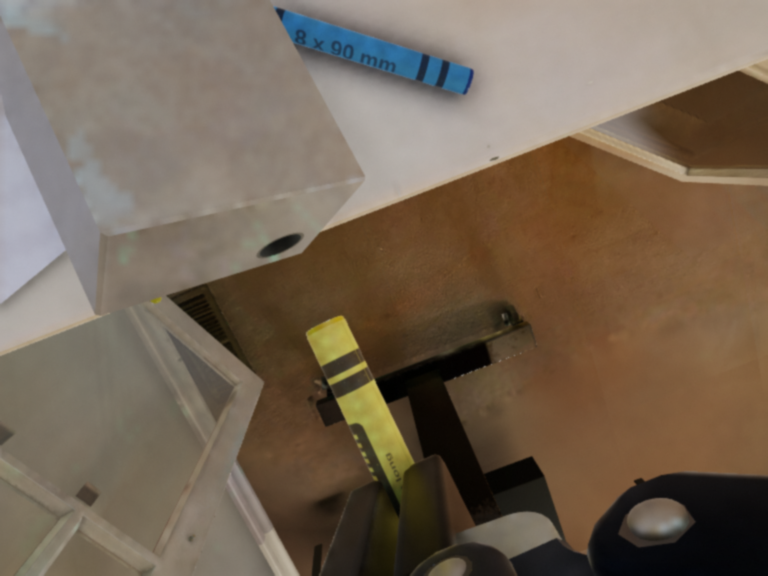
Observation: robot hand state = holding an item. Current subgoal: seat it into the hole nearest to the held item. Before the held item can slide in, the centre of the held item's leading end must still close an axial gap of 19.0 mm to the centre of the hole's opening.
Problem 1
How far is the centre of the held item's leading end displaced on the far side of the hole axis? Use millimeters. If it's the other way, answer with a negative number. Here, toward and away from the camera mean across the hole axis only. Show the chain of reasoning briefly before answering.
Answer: Leading end at [324, 323], hole at [280, 245]
Gap along the axis ≈ 19.0 mm
Pushed straight in, it lands at [280, 239]
Its miss has a component of 5.9 px toward the camera
Scale that way ≈ 1.46 px/mm
Offset = 5.9 / 1.46 = 4.0 mm
Answer: -4.0
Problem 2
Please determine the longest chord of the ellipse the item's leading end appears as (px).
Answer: 42
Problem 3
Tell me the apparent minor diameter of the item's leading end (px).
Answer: 3
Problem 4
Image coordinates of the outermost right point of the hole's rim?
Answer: [300, 236]
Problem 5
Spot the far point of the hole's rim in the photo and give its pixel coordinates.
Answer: [283, 251]
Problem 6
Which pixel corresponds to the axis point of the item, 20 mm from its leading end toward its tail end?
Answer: [369, 418]
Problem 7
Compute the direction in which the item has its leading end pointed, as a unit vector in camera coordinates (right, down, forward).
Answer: [-0.44, -0.89, 0.10]
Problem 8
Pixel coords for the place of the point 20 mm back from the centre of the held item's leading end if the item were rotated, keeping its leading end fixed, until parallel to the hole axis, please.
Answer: [371, 417]
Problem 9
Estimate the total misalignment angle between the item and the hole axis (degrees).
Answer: 2
